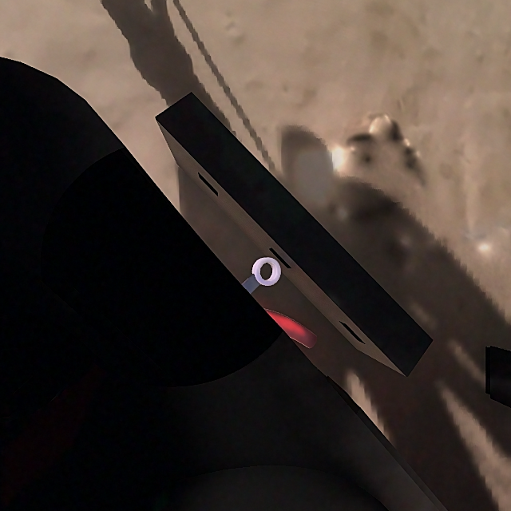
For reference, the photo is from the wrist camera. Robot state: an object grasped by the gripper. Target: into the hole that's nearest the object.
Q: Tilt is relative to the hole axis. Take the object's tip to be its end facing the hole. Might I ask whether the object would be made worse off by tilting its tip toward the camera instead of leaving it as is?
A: No
